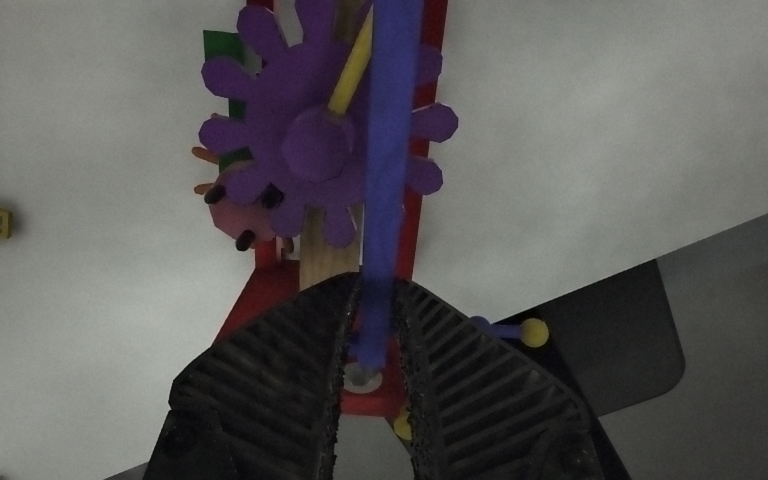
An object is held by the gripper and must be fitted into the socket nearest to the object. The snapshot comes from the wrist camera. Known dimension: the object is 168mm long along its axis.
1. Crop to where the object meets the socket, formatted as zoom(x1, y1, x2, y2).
zoom(280, 270, 470, 460)
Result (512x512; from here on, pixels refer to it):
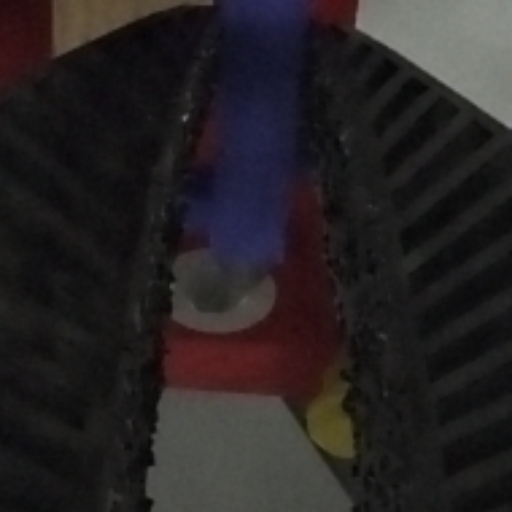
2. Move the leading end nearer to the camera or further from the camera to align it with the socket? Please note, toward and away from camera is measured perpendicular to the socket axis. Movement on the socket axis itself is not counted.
Further
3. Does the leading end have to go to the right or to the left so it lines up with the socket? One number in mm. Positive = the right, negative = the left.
-3
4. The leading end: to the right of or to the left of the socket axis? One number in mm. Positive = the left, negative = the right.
-3
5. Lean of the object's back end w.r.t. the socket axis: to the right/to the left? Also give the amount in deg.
1.0° left
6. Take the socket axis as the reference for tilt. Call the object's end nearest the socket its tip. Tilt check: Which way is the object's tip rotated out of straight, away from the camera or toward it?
The tip is rotated 14.0° away from the camera.
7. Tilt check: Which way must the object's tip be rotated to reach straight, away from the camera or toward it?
The tip must be rotated 14.0° toward the camera.
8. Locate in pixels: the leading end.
(244, 275)
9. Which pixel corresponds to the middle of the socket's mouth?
(215, 290)
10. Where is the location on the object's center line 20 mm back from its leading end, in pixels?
(252, 161)
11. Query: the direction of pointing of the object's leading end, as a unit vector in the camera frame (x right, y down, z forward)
[-0.06, 0.78, 0.62]
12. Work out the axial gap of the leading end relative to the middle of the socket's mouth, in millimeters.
9
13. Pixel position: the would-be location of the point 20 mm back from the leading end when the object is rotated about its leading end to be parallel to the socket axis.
(258, 130)
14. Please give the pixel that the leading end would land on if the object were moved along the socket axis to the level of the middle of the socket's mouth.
(238, 338)
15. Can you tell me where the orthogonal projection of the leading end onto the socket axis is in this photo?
(220, 229)
